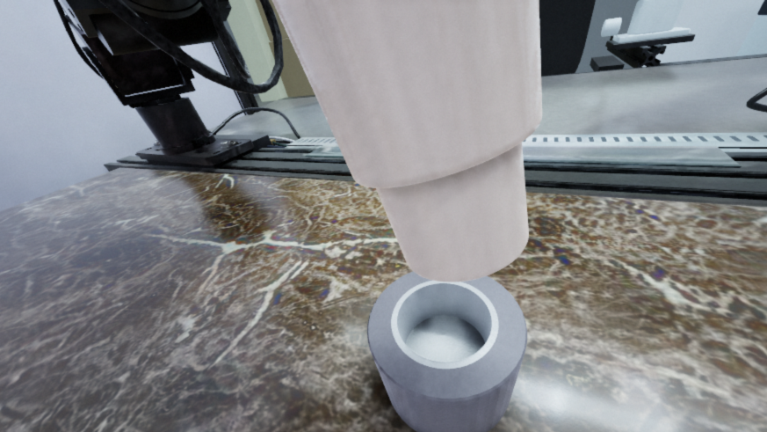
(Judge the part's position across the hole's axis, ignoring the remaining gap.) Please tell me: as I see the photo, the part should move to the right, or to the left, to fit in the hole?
To the left
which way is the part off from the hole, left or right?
right
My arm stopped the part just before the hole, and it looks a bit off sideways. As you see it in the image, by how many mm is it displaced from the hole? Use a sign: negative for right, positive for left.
-5.5 mm
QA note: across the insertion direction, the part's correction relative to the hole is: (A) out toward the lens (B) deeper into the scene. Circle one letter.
B
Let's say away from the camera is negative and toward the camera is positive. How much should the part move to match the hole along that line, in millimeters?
-5.1 mm
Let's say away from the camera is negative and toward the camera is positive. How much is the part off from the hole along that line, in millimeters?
+5.1 mm
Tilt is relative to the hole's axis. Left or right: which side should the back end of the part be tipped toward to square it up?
Right
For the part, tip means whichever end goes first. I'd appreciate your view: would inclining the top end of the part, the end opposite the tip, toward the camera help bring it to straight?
Yes
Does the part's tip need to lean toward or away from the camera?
It needs to lean away from the camera.
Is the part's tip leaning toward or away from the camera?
It's leaning toward the camera.
